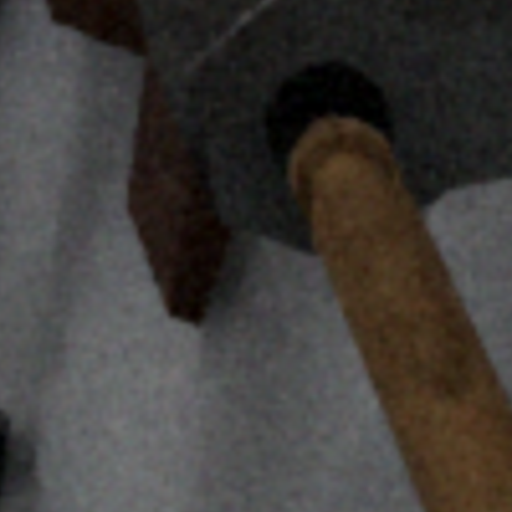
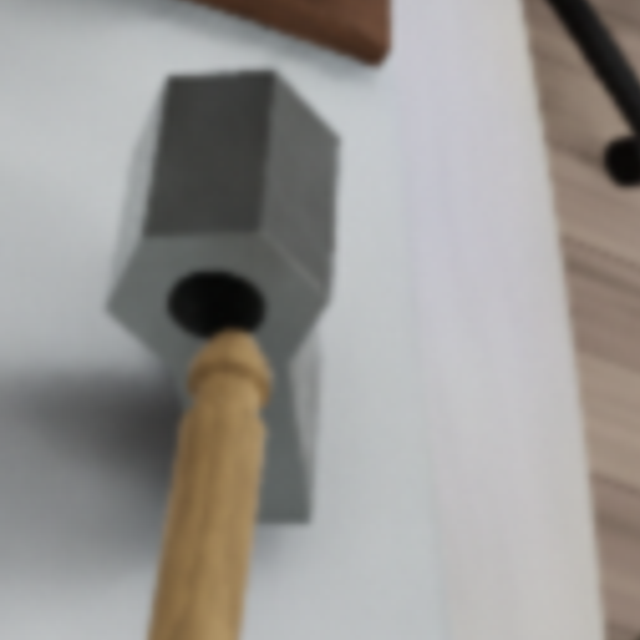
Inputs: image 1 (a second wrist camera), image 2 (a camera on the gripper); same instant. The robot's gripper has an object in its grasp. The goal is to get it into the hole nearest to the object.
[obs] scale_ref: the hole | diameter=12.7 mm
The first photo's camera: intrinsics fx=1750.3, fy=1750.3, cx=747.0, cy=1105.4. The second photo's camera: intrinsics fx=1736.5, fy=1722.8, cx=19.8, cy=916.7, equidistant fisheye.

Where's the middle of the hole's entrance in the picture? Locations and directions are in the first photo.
[330, 130]

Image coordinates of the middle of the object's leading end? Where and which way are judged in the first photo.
[330, 145]

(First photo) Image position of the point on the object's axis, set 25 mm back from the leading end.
[394, 289]

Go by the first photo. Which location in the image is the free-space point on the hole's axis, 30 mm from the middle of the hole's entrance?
[411, 290]

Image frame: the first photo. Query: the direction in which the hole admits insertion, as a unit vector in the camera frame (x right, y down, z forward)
[-0.37, -0.77, 0.51]

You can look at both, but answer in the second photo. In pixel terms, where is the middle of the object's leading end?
[234, 346]

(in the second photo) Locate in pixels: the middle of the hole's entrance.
[216, 306]

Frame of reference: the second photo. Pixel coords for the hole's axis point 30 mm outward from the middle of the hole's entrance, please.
[195, 480]

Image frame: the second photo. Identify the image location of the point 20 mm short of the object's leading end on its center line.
[218, 462]

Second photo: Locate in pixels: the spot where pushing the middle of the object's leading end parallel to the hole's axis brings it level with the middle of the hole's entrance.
[239, 295]

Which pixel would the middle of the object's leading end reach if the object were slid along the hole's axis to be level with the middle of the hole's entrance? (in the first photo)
[307, 99]

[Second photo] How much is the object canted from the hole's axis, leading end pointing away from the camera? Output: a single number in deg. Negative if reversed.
1

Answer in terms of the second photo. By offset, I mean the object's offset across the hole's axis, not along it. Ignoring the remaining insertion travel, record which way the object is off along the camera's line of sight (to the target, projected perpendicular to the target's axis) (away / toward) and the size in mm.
Toward, 2 mm

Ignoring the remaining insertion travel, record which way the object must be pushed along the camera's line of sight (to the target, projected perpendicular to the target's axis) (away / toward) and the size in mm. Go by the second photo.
Away, 2 mm

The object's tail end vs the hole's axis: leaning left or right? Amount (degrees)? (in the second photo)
1° left

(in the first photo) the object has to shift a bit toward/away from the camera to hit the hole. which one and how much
away, 4 mm
